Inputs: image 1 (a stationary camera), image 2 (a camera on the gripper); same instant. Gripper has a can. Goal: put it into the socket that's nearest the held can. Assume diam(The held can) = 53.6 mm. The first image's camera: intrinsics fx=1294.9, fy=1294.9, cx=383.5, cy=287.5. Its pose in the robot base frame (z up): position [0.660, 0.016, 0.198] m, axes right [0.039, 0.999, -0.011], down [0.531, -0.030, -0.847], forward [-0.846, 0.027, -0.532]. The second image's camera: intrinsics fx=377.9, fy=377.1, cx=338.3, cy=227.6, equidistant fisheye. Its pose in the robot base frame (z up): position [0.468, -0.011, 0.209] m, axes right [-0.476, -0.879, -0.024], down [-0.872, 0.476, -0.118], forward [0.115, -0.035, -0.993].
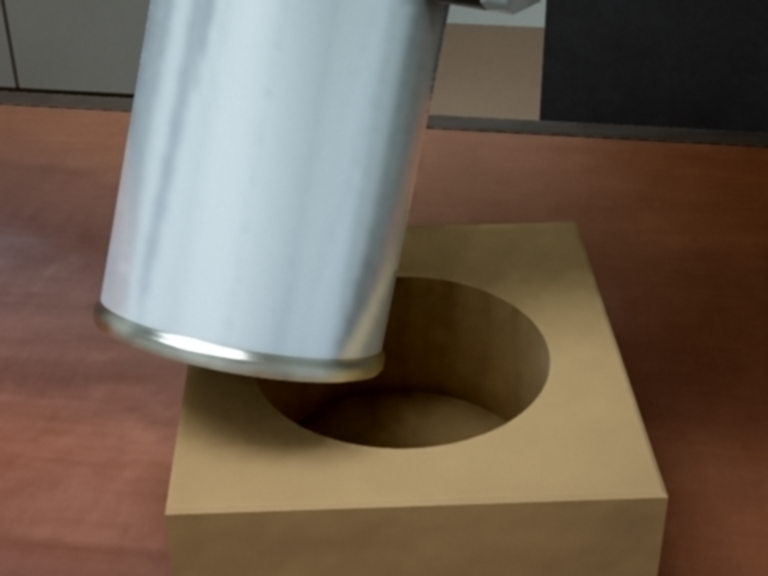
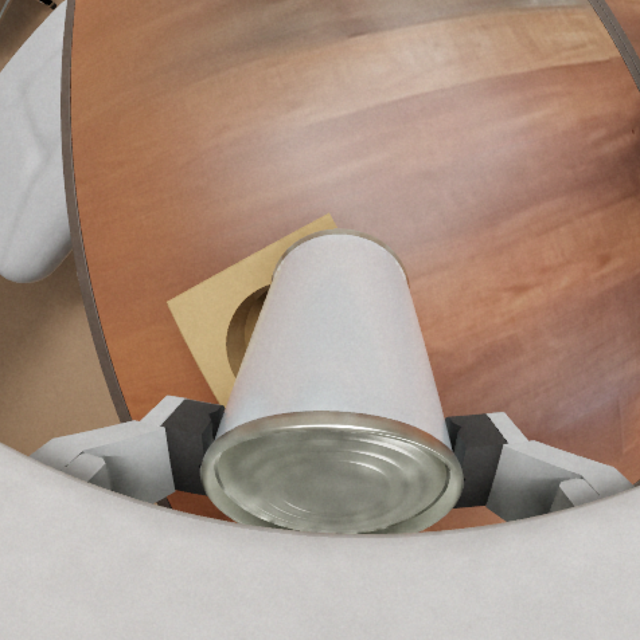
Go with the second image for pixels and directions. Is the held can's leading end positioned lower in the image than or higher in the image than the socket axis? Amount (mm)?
higher, 25.1 mm
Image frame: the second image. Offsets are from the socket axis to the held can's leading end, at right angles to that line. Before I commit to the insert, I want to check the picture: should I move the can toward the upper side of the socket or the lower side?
Move it toward the lower side in the picture.
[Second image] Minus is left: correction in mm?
-20.9 mm
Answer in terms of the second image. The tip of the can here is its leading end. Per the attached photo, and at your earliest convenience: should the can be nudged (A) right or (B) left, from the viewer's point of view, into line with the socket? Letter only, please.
B
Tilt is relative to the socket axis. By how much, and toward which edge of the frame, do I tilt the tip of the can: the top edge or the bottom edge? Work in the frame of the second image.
27° toward the bottom edge
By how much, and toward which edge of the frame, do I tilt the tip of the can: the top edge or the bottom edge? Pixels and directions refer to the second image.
27° toward the bottom edge
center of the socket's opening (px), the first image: (401, 354)
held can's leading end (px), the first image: (239, 343)
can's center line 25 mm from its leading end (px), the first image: (263, 209)
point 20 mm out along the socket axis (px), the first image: (400, 267)
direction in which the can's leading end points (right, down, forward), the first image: [-0.19, 0.97, 0.13]
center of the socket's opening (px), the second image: (291, 349)
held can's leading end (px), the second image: (340, 292)
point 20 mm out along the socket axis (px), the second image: (283, 359)
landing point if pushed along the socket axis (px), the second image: (340, 291)
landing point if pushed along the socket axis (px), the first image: (243, 396)
